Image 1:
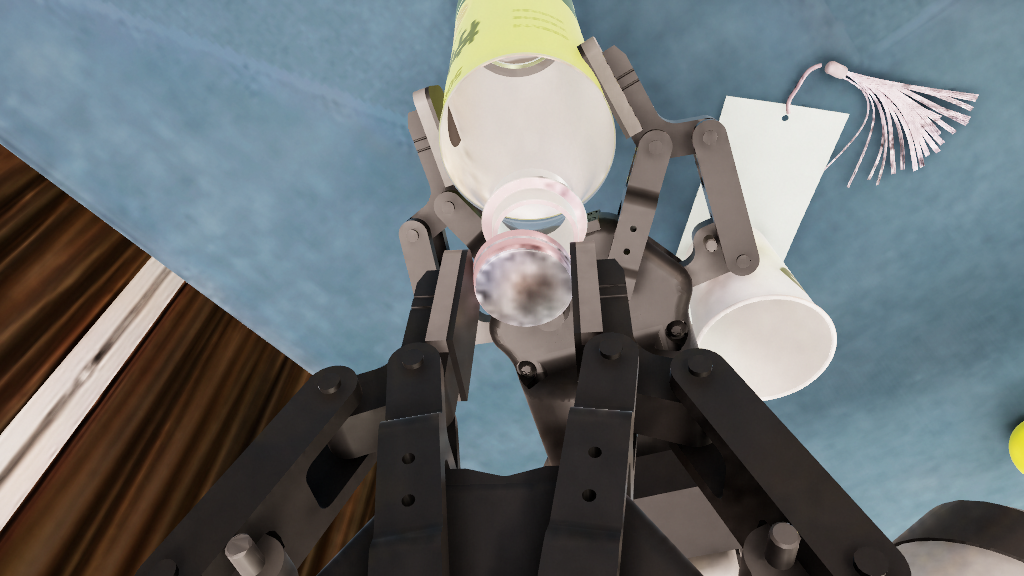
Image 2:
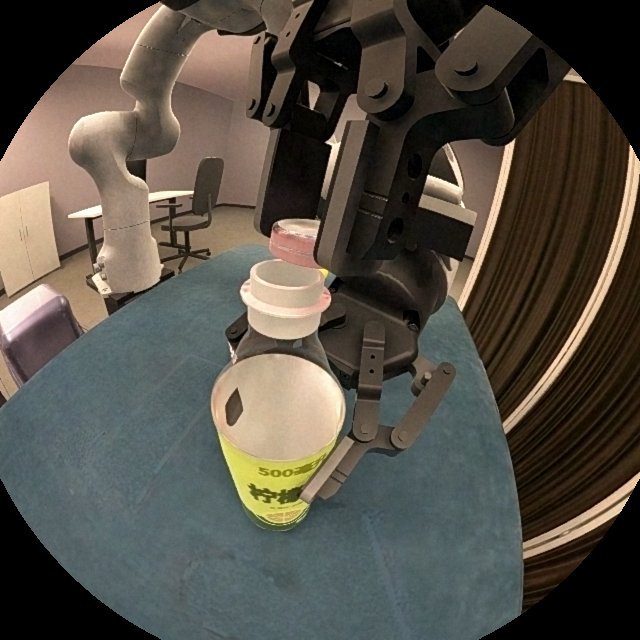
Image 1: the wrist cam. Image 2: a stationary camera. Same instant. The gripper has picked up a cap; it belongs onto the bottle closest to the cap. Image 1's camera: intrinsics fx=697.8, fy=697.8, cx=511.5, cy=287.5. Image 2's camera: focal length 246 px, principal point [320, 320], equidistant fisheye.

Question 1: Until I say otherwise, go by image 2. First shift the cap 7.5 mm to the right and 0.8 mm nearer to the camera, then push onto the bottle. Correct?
Not yet. That move goes the wrong way. Move the cap 7.5 mm to the left and 0.8 mm nearer to the camera. Then guide it straight on.

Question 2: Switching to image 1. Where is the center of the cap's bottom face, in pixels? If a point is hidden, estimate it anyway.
[523, 271]

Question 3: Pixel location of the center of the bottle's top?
[535, 237]

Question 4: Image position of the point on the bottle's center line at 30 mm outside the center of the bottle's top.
[533, 301]

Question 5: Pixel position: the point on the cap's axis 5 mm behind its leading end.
[522, 282]

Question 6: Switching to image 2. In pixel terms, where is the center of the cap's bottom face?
[313, 252]

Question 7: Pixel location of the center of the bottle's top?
[287, 271]

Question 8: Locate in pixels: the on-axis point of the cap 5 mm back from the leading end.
[315, 237]

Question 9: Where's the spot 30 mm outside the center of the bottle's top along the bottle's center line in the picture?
[298, 179]

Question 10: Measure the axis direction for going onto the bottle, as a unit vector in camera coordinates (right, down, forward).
[-0.15, 0.83, 0.54]

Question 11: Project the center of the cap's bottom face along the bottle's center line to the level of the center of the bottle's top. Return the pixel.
[310, 273]

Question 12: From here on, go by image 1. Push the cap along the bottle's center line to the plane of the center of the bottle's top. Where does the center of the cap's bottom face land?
[523, 257]
